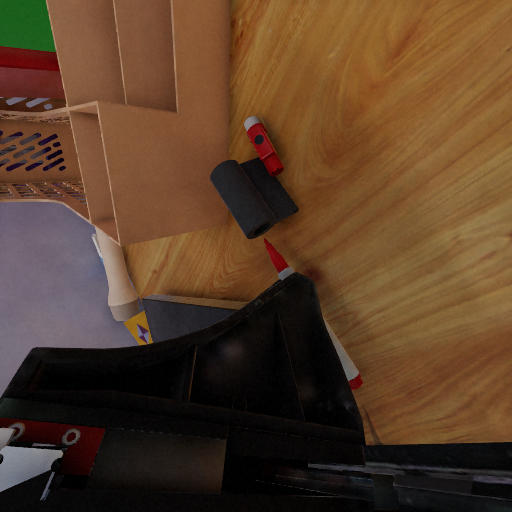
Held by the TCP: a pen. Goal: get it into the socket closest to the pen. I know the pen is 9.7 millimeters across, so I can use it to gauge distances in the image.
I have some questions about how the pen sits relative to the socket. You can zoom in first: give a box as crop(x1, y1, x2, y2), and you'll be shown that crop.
crop(210, 200, 310, 300)
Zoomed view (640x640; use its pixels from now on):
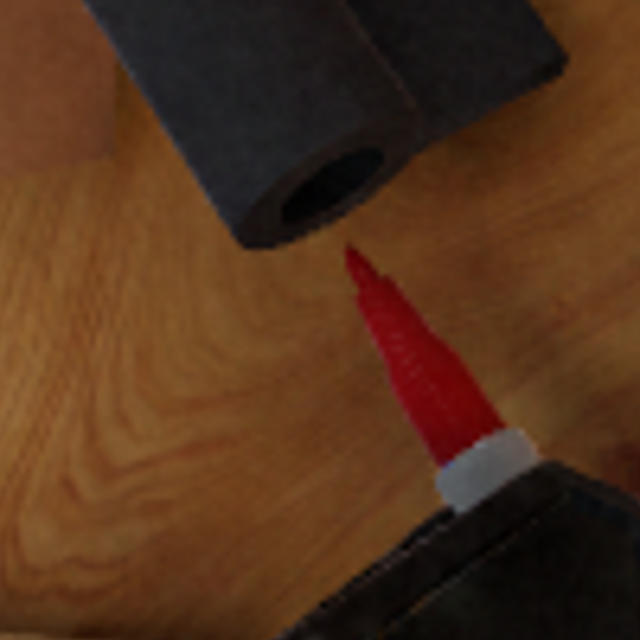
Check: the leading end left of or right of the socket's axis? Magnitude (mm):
left, 2.1 mm
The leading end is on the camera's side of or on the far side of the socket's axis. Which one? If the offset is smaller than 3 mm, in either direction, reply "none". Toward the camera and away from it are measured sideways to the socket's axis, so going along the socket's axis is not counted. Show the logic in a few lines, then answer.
Leading end at (347, 248), socket at (332, 185)
Gap along the axis ≈ 6.1 mm
Pushed straight in, it lands at (315, 198)
Its miss has a component of 1.8 px away from the camera
Scale that way ≈ 3.21 px/mm
Offset = 1.8 / 3.21 = 0.6 mm
Answer: none
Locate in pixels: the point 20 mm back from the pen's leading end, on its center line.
(454, 417)
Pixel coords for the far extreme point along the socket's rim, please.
(342, 201)
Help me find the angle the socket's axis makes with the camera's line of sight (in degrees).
71°
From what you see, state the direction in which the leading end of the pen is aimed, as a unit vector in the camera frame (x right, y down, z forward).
[-0.50, -0.82, 0.27]
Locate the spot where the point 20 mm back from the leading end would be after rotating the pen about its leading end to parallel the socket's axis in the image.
(457, 417)
